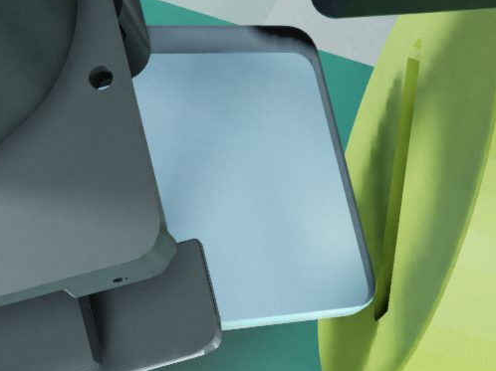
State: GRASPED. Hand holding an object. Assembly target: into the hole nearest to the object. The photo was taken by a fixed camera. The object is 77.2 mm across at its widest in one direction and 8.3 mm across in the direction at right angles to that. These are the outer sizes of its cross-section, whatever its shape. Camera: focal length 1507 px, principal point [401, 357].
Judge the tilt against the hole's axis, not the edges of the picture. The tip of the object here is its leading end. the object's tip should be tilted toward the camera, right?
yes

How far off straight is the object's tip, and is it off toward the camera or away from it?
18°, away from the camera

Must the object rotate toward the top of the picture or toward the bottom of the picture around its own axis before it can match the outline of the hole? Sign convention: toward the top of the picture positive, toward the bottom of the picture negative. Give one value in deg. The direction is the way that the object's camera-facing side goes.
-1

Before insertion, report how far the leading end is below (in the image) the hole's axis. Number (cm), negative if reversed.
0.17

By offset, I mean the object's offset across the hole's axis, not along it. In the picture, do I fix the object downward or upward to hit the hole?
Fix it upward in the picture.

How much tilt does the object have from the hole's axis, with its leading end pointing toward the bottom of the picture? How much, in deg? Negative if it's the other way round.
-16

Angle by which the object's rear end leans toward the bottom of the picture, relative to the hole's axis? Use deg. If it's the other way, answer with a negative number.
16

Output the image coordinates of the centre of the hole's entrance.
[398, 175]

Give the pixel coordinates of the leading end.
[342, 166]

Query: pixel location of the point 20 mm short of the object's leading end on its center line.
[273, 170]

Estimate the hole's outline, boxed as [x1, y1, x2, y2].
[374, 39, 421, 319]

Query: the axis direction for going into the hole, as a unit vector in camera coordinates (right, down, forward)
[0.92, 0.22, 0.31]

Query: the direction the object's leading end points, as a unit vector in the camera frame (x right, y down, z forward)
[0.84, -0.12, 0.53]

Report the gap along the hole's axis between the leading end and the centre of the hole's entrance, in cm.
1.48

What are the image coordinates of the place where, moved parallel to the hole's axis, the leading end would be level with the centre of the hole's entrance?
[396, 181]

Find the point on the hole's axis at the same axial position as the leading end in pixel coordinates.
[345, 160]

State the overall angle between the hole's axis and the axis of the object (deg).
24
